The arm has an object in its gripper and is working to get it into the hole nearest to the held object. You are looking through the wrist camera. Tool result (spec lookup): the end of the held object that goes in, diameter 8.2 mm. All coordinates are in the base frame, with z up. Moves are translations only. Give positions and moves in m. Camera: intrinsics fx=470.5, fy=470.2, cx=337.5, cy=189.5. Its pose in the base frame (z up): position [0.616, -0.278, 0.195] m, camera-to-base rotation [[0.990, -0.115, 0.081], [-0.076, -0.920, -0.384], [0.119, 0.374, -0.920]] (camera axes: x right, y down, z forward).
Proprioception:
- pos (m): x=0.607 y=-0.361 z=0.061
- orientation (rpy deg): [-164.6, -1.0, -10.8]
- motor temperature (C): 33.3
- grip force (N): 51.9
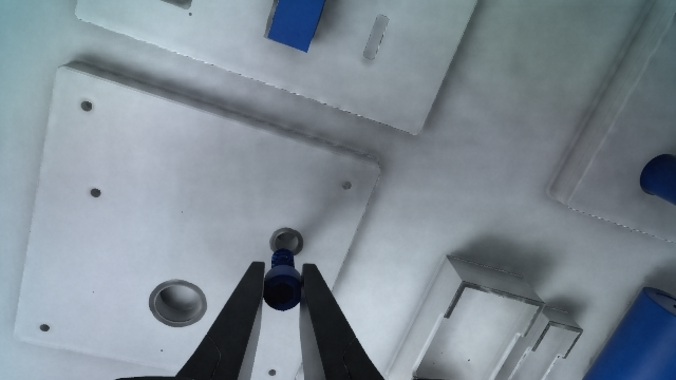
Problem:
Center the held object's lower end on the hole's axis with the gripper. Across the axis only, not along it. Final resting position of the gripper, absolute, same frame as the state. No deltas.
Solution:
x=0.609 y=-0.357 z=0.061
